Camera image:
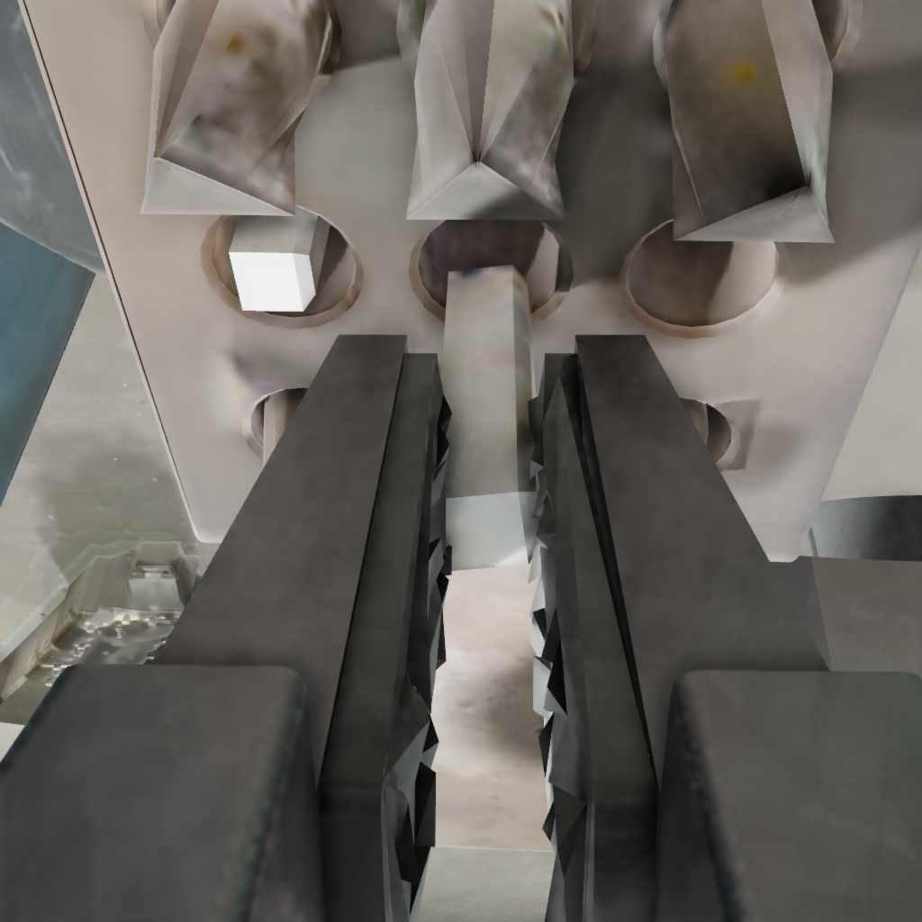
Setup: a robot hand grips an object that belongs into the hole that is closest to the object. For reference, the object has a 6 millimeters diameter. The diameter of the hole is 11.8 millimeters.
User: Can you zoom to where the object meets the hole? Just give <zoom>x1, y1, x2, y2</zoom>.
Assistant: <zoom>220, 110, 790, 680</zoom>
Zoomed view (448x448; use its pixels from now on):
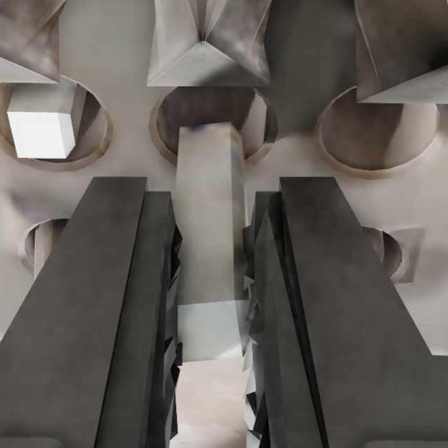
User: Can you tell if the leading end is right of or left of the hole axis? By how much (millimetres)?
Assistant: 0.2 mm right
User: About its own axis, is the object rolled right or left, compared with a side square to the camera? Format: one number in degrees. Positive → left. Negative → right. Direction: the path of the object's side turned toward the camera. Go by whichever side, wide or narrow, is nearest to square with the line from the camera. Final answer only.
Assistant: 7
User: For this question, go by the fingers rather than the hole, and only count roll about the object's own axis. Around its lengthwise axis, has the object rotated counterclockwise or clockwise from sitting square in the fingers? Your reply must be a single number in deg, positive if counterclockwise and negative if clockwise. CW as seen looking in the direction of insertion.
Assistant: 7
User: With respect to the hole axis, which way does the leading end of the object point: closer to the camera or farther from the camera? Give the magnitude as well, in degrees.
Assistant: 10° farther
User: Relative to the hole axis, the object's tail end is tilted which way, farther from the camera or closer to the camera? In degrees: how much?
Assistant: 10° closer
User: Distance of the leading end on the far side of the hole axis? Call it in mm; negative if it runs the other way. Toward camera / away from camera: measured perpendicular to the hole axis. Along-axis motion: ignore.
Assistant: 0.5
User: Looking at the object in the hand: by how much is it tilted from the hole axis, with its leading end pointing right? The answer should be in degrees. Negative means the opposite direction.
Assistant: -1
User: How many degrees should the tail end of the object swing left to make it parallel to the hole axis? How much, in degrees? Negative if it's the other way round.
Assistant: 1
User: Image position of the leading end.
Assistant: (213, 149)
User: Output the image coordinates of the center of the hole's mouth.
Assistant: (213, 128)
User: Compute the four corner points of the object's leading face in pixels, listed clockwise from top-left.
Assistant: (179, 127), (240, 120), (246, 171), (188, 178)
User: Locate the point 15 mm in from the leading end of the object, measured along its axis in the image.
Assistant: (213, 239)
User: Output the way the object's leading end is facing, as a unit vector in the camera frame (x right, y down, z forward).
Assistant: [0.02, -0.64, 0.77]
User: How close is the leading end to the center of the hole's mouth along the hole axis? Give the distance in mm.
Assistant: 2.6 mm
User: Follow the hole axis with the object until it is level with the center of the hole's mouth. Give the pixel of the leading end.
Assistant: (214, 132)
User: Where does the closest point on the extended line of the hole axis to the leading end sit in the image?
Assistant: (212, 145)
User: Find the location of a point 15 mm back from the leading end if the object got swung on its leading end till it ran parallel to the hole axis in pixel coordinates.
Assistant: (207, 261)
